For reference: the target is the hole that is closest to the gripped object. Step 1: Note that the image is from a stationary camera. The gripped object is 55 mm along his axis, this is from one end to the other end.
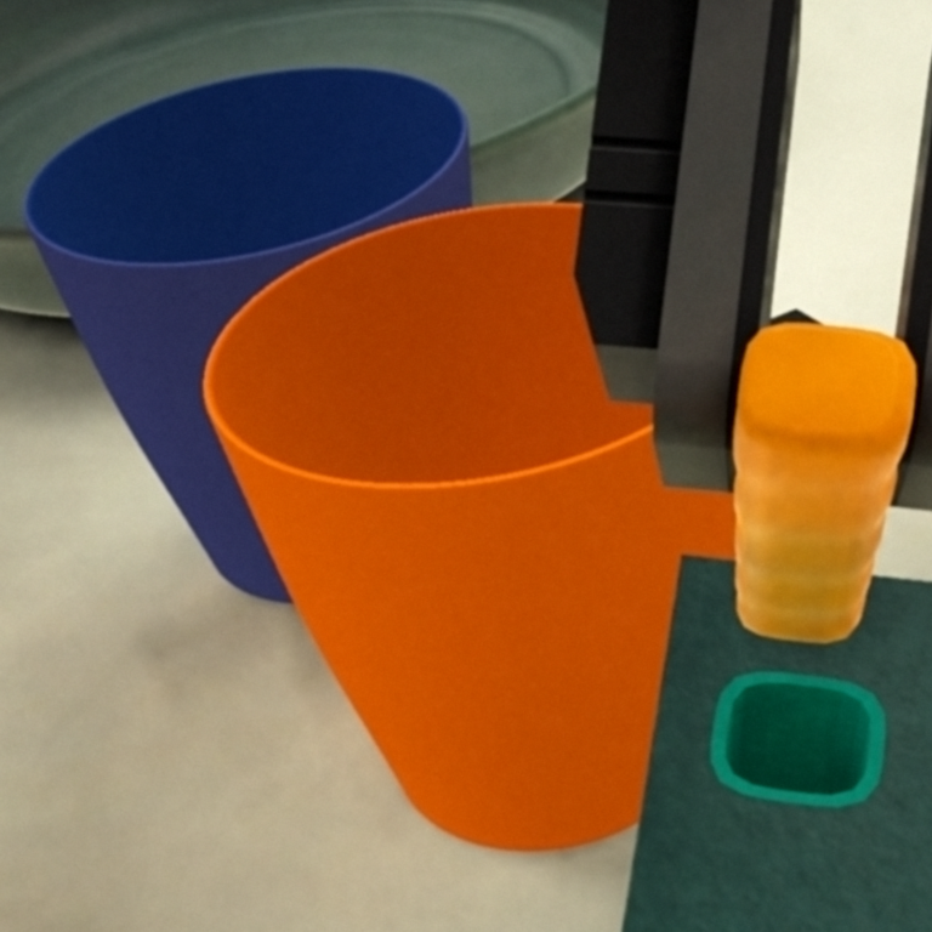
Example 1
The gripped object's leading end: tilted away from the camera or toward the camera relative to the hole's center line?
Away
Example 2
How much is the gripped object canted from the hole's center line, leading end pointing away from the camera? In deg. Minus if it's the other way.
18.6
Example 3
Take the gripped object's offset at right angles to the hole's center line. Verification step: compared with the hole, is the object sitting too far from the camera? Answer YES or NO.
NO
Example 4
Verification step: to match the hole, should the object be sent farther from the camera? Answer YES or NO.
YES
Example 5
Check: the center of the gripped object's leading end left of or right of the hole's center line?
Left
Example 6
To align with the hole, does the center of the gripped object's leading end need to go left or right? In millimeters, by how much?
Right, 2 mm
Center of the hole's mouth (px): (798, 737)
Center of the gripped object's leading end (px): (798, 596)
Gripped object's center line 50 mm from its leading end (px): (820, 407)
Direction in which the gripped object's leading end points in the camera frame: [0.12, 0.23, 0.97]
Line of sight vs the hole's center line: 28.8°
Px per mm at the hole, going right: 9.2
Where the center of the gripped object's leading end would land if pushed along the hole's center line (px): (779, 767)
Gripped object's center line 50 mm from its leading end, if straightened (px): (843, 204)
